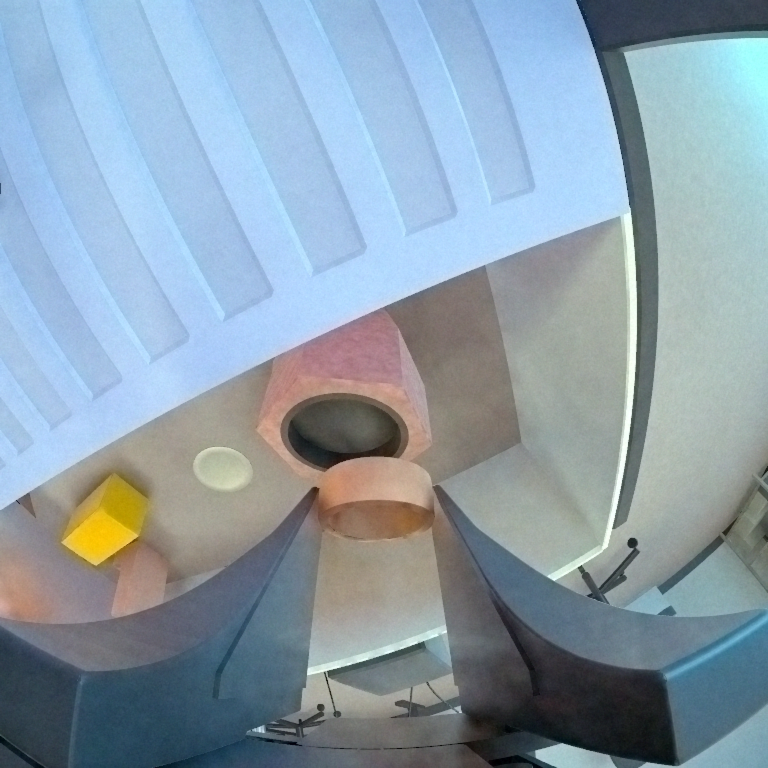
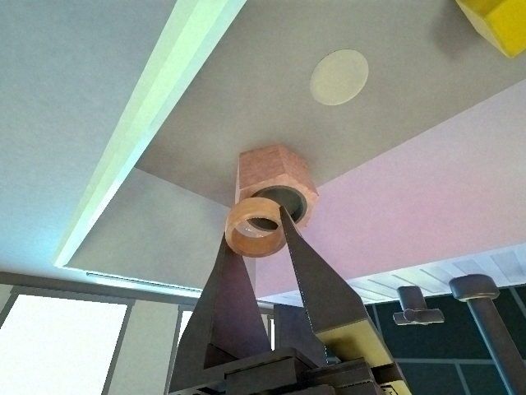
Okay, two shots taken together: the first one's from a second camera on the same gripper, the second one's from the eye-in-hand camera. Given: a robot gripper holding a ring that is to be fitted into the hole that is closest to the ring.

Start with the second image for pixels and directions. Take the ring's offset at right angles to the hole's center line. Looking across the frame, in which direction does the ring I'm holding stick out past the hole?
To the left.

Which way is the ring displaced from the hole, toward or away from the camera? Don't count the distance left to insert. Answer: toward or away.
toward

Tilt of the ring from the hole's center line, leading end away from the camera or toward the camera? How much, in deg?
Away, 4°

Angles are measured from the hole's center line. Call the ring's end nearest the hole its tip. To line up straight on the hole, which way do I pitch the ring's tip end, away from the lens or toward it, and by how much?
Toward the lens, 4°
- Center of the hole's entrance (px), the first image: (344, 439)
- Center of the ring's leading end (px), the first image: (375, 484)
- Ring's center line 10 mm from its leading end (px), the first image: (376, 509)
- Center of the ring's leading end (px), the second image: (256, 220)
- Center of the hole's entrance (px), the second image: (275, 210)
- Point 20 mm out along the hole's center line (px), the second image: (279, 230)
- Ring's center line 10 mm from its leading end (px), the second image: (257, 230)
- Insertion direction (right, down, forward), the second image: [-0.09, -0.64, 0.76]
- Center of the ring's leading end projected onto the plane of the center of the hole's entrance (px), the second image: (255, 207)
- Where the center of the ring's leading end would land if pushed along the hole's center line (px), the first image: (375, 456)
